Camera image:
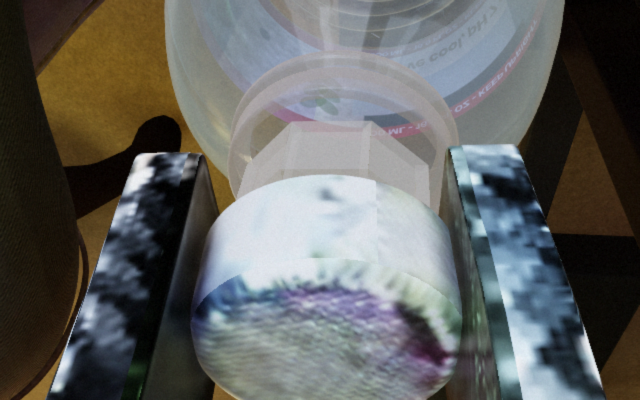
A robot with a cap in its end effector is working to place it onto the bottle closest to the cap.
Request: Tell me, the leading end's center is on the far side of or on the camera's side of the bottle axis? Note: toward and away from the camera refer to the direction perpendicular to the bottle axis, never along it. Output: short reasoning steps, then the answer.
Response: Leading end at [329, 270], bottle at [331, 242]
Gap along the axis ≈ 1.7 mm
Pushed straight on, it lands at [331, 258]
Its miss has a component of 16.3 px away from the camera
Scale that way ≈ 6.23 px/mm
Offset = 16.3 / 6.23 = 2.6 mm
Final answer: far side

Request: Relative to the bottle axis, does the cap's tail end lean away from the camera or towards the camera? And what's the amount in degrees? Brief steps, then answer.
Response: Leading end at [329, 270]
10 mm back along its center line: [327, 352]
If it were straight, that would be at [319, 352]
The difference has a component of 1.5 px towards the camera
At about 5.8 px/mm, that's 1.5 / 5.8 = 0.3 mm
Its tail end leans asin(0.3 / 10) = 2° that way, so its leading end points away from the camera
Final answer: 2 degrees towards

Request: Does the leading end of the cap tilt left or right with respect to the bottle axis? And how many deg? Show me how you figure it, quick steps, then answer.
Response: Leading end at [329, 270]
10 mm back along its center line: [327, 352]
If it were straight, that would be at [319, 352]
The difference has a component of 7.7 px right
At about 10.72 px/mm, that's 7.7 / 10.72 = 0.7 mm
Its tail end leans asin(0.7 / 10) = 4° that way, so its leading end points left
Final answer: 4 degrees left
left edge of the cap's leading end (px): [203, 261]
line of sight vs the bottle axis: 48 degrees
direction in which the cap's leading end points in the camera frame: [0.03, -0.67, 0.74]
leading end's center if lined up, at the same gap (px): [330, 254]
